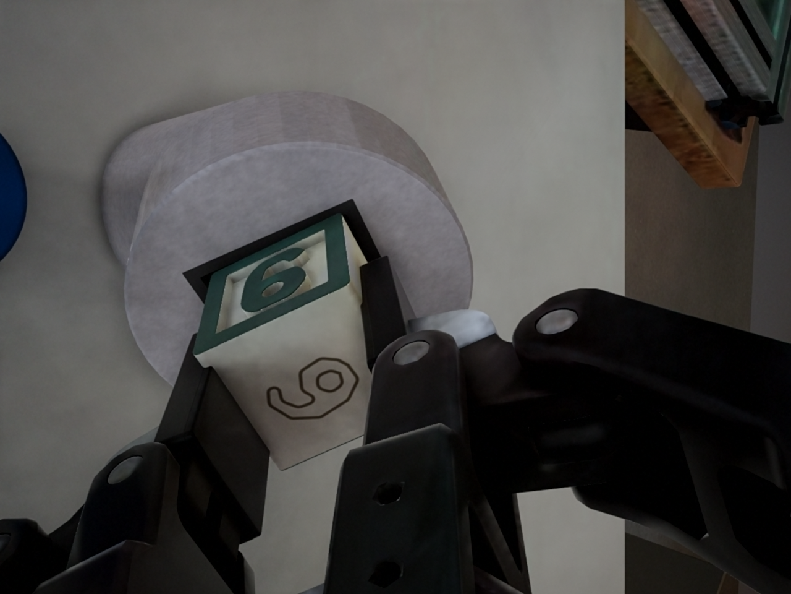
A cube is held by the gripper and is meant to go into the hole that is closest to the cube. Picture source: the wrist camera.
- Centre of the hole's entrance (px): [306, 304]
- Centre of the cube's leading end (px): [309, 300]
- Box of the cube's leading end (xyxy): [210, 211, 402, 379]
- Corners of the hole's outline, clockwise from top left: [199, 277], [345, 213], [403, 328], [273, 382]
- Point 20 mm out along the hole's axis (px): [314, 364]
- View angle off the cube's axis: 29°
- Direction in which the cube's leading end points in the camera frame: [-0.12, -0.49, 0.86]
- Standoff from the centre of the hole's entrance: 4 mm
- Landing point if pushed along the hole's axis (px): [308, 289]

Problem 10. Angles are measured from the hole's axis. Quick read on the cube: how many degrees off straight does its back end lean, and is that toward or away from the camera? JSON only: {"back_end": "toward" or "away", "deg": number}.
{"back_end": "toward", "deg": 7}

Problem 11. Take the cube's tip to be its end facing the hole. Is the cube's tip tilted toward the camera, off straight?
No.

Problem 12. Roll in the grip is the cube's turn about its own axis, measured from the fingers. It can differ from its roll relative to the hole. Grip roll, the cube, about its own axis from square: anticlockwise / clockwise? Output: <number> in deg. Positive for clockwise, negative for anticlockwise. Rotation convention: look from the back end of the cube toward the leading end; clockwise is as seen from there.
-2

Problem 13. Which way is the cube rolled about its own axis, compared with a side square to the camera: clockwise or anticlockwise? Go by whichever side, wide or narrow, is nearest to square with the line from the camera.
Anticlockwise

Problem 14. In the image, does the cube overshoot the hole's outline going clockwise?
No.

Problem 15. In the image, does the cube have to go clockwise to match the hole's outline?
Yes.

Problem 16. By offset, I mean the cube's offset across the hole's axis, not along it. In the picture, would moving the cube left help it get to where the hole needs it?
Yes

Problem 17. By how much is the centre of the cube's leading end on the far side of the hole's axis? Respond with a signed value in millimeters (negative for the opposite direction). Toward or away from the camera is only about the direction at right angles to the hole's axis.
-4

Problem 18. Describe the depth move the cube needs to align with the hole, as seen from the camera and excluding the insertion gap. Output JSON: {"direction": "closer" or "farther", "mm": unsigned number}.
{"direction": "farther", "mm": 4}
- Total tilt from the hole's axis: 8°
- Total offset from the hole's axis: 4 mm
